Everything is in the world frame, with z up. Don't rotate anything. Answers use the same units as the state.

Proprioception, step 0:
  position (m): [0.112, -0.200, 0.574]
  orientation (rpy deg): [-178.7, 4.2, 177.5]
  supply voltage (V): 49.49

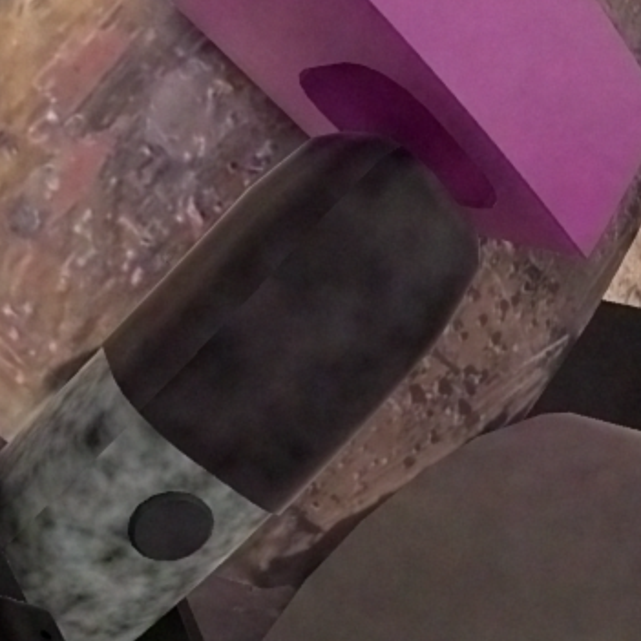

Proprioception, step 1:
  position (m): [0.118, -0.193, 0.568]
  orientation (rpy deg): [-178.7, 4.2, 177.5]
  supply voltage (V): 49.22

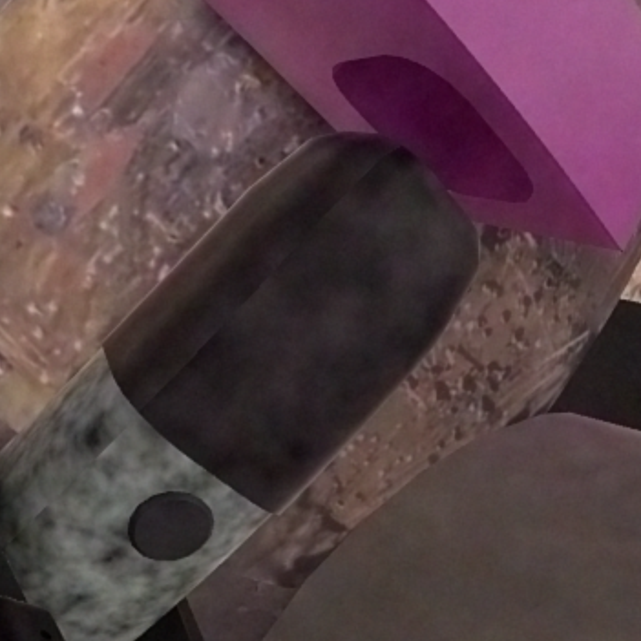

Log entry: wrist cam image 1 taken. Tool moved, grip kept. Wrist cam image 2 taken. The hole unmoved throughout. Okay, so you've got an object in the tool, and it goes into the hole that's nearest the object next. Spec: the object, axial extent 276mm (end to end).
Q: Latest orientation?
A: [-178.7, 4.2, 177.5]

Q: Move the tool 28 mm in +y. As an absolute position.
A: [0.118, -0.165, 0.568]
